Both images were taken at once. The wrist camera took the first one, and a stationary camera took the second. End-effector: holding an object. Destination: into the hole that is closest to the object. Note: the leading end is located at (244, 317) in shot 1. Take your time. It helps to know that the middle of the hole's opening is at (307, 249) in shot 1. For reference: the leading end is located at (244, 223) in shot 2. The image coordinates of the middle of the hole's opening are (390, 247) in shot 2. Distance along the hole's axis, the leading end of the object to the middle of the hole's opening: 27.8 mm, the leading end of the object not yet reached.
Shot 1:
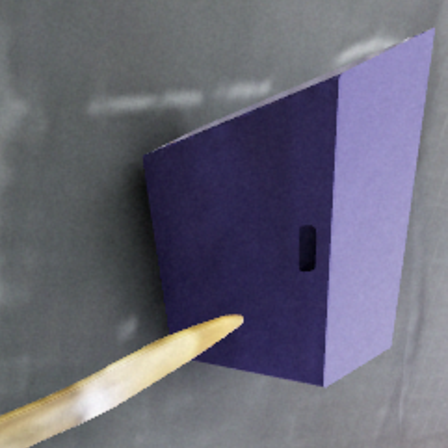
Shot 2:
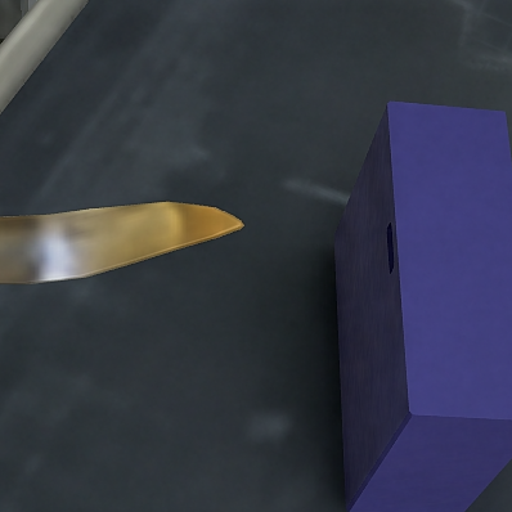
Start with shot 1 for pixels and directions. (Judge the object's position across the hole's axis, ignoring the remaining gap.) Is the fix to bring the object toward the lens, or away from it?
Away from the lens, 6.1 mm.

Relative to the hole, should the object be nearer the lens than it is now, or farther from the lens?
Farther

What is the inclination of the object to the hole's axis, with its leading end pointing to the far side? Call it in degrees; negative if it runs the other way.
-10

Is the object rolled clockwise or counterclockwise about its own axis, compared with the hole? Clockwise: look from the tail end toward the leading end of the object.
clockwise

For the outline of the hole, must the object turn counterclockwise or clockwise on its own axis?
counterclockwise
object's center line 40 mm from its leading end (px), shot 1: (62, 413)
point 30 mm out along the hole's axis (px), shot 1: (199, 309)
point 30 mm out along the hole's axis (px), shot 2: (224, 235)
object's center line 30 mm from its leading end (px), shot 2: (67, 234)
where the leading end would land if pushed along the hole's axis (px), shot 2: (402, 234)
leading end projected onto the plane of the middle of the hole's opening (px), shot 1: (350, 257)
